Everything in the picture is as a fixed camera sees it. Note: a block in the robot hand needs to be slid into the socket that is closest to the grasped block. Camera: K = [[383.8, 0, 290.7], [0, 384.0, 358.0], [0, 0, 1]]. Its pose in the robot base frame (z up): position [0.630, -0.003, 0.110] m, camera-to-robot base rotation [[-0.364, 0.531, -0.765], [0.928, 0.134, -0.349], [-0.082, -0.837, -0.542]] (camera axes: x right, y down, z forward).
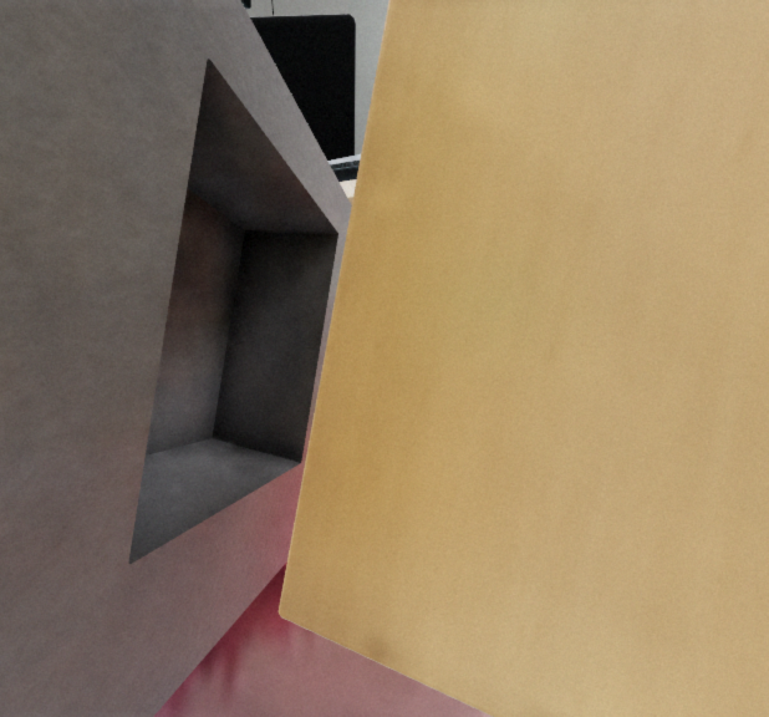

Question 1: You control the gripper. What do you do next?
Move the block 3.2 mm down in the image and 3.4 mm away from the camera. Then guide it straight in.
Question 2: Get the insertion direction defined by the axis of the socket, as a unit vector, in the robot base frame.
[-0.03, -1.00, 0.00]
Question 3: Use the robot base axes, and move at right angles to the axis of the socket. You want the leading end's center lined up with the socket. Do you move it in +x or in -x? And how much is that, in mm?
1.2 mm -x
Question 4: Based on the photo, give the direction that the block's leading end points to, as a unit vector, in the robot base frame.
[-0.05, -1.00, 0.02]
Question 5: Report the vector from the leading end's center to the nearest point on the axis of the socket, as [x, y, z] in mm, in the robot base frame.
[-1.2, 0.0, -4.5]
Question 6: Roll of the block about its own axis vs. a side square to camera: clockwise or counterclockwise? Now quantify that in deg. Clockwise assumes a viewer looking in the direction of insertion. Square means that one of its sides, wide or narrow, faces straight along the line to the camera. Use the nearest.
5 degrees clockwise
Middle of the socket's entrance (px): (272, 337)
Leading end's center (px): (381, 334)
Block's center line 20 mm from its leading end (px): (522, 354)
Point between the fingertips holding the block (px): (702, 319)
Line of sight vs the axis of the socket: 65 degrees
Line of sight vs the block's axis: 80 degrees
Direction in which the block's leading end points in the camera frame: [-0.91, -0.17, 0.37]
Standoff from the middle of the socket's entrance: 20.8 mm
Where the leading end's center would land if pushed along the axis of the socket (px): (267, 319)
